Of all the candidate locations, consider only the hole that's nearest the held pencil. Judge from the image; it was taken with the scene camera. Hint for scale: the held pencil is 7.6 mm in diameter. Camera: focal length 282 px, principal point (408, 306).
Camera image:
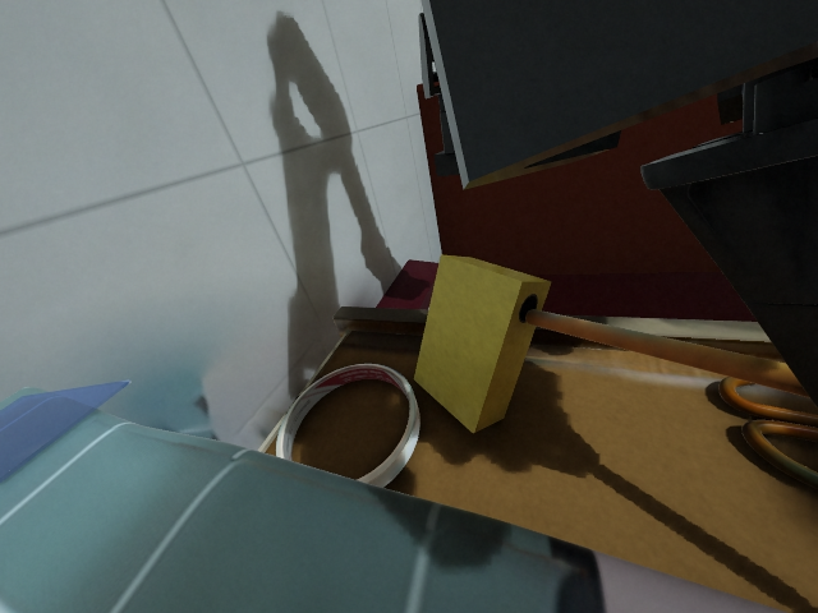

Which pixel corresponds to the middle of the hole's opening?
(528, 308)

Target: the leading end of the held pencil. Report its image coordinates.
(528, 316)

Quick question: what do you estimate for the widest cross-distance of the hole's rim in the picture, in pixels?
27 px

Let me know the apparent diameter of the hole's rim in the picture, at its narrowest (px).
13 px

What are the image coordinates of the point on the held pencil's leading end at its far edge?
(531, 317)

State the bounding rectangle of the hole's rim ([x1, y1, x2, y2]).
[520, 295, 536, 321]

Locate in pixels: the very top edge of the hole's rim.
(534, 296)

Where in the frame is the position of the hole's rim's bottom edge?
(522, 321)

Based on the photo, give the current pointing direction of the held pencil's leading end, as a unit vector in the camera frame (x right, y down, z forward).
[-0.62, -0.20, 0.76]

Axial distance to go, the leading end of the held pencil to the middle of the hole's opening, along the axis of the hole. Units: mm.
1 mm

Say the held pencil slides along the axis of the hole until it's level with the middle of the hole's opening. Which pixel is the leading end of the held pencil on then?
(526, 315)

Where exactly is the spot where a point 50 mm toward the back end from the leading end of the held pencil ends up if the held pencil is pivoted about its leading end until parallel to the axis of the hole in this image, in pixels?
(656, 370)

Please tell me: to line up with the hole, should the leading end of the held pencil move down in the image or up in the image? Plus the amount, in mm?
up, 3 mm

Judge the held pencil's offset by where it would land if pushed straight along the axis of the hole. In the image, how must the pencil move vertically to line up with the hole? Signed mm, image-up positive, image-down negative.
+3 mm

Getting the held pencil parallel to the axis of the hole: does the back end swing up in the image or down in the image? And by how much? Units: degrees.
down, 9 degrees
